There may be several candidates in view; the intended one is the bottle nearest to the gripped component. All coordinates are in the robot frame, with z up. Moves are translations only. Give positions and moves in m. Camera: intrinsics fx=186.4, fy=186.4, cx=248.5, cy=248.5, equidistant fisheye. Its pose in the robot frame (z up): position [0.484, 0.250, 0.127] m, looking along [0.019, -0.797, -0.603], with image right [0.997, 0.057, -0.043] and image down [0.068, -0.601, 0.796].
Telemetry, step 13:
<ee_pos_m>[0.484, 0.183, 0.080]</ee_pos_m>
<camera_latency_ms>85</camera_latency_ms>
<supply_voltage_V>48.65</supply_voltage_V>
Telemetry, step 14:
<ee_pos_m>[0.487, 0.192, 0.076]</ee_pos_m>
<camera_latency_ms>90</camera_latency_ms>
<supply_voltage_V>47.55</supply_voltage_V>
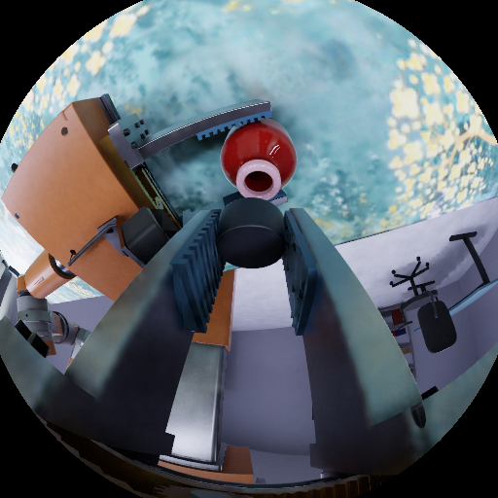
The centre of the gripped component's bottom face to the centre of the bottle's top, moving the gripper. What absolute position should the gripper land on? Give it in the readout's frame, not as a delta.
[0.489, 0.195, 0.052]

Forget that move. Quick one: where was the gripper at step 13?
[0.484, 0.183, 0.080]
